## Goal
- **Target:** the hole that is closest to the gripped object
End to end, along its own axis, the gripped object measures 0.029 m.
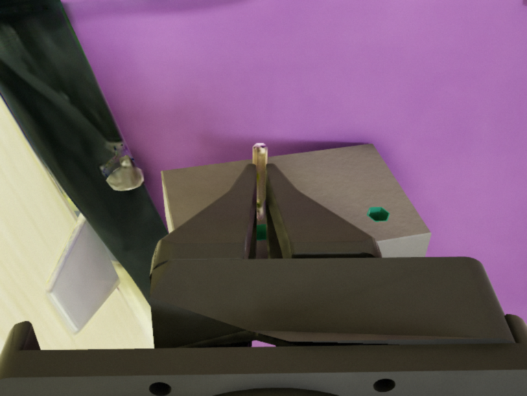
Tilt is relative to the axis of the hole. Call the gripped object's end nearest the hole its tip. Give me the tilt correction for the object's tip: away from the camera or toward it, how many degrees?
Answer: Away from the camera, 7°
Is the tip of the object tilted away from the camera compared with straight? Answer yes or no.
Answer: no
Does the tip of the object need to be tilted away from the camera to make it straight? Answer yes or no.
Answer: yes
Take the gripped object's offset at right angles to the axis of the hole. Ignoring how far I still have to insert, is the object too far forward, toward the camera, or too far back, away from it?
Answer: It's too far back.
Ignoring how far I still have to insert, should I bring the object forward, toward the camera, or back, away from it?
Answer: I should bring it forward.
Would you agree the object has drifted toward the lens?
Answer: No
